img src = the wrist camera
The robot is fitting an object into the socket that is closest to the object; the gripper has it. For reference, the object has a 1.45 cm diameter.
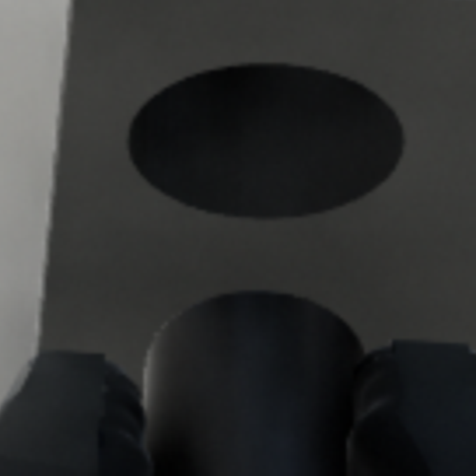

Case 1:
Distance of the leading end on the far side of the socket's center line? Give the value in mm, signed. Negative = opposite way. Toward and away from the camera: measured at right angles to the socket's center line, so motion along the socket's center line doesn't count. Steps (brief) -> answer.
Leading end at (256, 368), socket at (266, 145)
Gap along the axis ≈ 15.5 mm
Pushed straight in, it lands at (257, 166)
Its miss has a component of 21.0 px away from the camera
Scale that way ≈ 7.93 px/mm
Offset = 21.0 / 7.93 = 2.6 mm
Answer: 2.6
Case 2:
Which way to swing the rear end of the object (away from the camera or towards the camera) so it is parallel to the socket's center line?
Away
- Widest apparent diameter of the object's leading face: 222 px
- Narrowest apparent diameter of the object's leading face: 155 px
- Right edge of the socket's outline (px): (404, 145)
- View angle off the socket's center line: 56°
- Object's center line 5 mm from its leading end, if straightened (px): (256, 440)
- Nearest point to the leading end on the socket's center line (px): (265, 348)
